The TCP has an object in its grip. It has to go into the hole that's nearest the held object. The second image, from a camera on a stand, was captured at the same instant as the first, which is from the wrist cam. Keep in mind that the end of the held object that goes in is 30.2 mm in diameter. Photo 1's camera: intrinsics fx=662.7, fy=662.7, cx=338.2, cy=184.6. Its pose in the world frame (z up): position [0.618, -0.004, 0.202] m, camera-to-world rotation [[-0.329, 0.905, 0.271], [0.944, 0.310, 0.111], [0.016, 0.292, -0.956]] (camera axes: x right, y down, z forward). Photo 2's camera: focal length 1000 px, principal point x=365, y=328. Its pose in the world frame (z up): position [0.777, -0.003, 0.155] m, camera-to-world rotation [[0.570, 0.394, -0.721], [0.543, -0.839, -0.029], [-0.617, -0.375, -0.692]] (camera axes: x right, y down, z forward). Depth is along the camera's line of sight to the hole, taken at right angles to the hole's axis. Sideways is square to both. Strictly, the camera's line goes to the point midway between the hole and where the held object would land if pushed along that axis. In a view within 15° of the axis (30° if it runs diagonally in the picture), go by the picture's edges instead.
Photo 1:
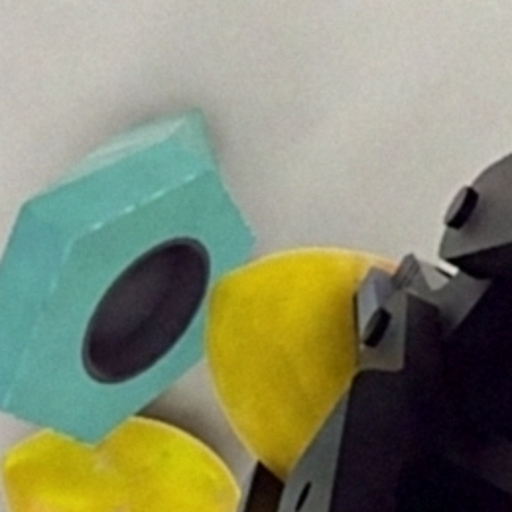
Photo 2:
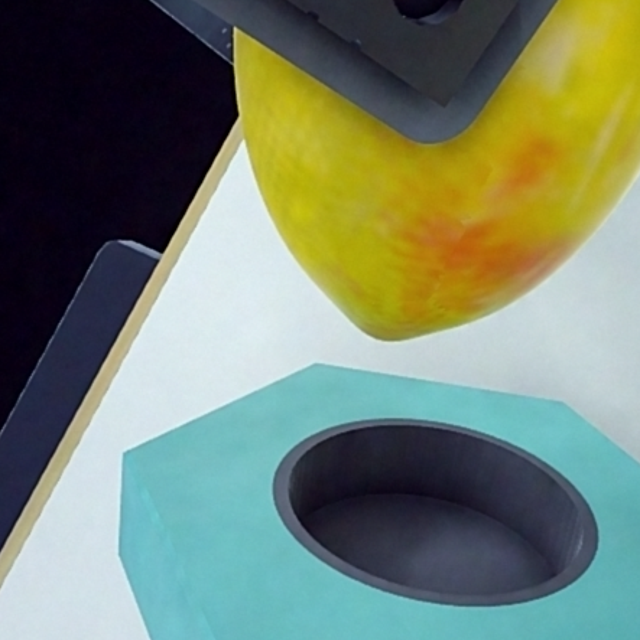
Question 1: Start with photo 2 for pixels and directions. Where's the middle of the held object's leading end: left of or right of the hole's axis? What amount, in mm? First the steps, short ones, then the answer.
Leading end at x=380, y=337, hole at x=435, y=498
Gap along the axis ≈ 14.7 mm
Pushed straight in, it lands at x=365, y=438
Its miss has a component of 78.9 px left
Scale that way ≈ 7.95 px/mm
Offset = 78.9 / 7.95 = 9.9 mm
=> Left, 9.9 mm

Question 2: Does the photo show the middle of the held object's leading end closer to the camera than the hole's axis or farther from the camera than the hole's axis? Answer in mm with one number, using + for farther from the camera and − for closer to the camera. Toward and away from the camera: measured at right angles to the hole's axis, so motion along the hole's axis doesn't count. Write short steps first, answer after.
Photo 2: leading end at x=380, y=337, hole at x=435, y=498
Photo 1: leading end at x=215, y=285, hole at x=152, y=310
Let g be the gap along the axis, d the offset away from photo 2's camera, and s the offset to the right in photo 2
s ≈ -9.9 mm
In photo 2 it looks 18.3 mm out along the axis: 0.85 g + 0.53 d + 0.03 s = 18.3
In photo 1 it looks -12.3 mm across the axis (down is positive): -1.0 d + 0.09 s = -12.3
Solving: g = 14.8 mm, d = 11.4 mm
=> 11.4

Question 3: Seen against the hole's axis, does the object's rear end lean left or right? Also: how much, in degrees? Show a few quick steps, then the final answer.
Leading end at x=380, y=337
20 mm back along its center line: x=420, y=187
If it were straight, that would be at x=404, y=184
The difference has a component of 16.6 px right
At about 8.48 px/mm, that's 16.6 / 8.48 = 2.0 mm
Its rear end leans asin(2.0 / 20) = 6° that way, so its leading end points left
=> Right, 6°
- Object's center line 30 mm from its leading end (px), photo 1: x=324, y=359
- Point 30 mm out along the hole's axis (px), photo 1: x=246, y=378
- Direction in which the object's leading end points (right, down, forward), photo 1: [-0.82, -0.46, 0.33]
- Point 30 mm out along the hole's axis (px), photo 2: x=479, y=266
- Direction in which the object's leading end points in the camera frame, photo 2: [-0.23, 0.89, 0.39]
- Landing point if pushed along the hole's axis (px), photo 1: x=169, y=255

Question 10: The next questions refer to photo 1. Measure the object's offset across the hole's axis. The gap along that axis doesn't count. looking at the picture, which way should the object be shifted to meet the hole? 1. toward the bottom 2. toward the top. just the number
1

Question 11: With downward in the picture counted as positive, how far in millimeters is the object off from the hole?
-12.7 mm
